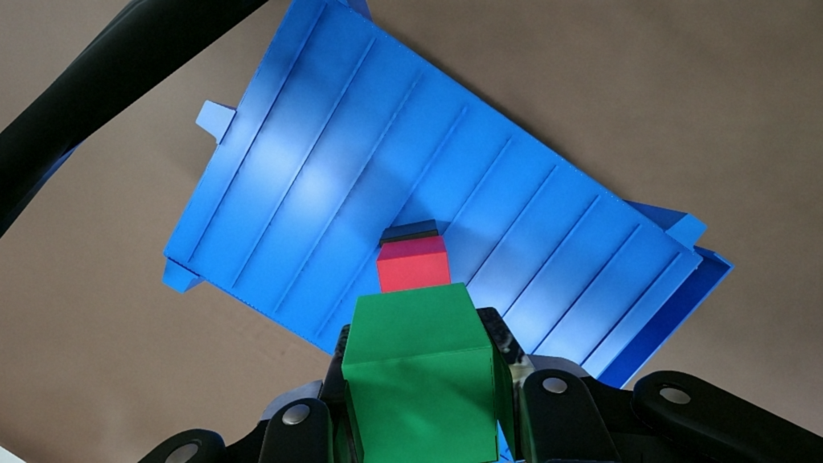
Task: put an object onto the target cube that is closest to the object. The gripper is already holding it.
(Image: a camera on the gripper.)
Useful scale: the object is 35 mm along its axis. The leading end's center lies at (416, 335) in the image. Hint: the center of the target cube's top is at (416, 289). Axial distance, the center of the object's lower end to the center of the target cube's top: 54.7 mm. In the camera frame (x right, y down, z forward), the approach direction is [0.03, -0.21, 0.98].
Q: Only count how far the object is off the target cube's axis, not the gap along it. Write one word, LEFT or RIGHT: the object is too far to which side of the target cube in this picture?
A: RIGHT
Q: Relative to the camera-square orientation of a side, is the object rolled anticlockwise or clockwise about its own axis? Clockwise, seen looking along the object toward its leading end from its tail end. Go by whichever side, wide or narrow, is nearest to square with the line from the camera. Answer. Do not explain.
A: Anticlockwise
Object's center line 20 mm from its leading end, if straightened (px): (416, 370)
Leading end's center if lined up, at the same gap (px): (414, 349)
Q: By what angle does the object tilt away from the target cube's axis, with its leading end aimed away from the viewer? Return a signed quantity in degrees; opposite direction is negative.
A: -4
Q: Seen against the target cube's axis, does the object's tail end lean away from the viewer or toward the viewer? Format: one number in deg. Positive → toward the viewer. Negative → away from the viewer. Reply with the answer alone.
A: -4
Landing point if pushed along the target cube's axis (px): (418, 279)
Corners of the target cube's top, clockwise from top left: (375, 260), (447, 250), (456, 317), (387, 326)
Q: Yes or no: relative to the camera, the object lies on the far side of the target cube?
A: No
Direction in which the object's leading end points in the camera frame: [-0.05, -0.28, 0.96]
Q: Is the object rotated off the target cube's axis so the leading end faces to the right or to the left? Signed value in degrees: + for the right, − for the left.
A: -4
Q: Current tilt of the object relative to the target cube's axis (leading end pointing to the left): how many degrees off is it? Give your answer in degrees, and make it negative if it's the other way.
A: 4
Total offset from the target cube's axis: 5.5 mm
